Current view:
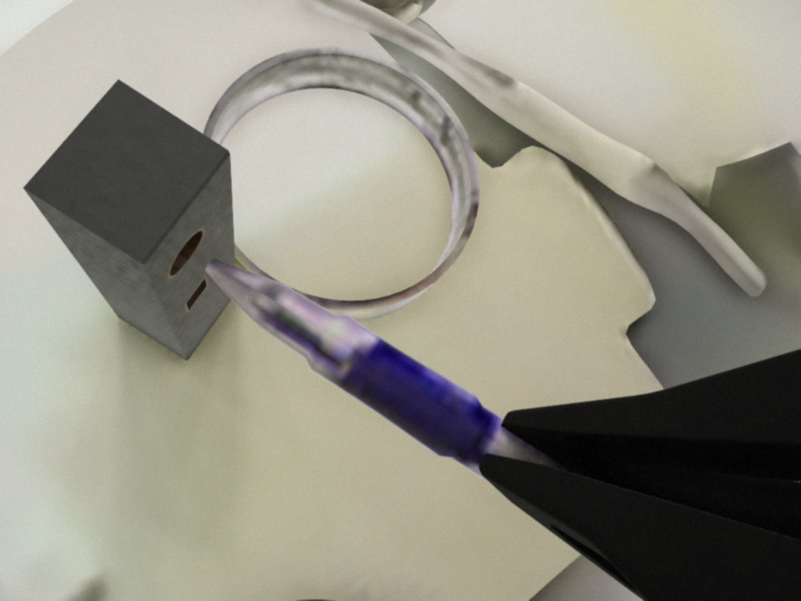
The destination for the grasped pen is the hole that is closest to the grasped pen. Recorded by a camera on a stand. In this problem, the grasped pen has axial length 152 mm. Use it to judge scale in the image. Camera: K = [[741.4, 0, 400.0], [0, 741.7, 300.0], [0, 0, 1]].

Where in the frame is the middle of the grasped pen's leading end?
(209, 264)

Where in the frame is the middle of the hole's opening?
(186, 253)

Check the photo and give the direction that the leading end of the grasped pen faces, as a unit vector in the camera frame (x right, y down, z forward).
[-0.84, -0.54, -0.04]

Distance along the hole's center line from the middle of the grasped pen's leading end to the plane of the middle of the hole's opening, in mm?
5 mm

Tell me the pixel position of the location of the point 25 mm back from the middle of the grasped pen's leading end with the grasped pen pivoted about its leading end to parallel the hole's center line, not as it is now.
(324, 337)

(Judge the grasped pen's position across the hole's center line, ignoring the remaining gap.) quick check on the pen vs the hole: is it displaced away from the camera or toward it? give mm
toward the camera, 3 mm

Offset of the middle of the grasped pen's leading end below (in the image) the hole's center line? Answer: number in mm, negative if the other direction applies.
-1
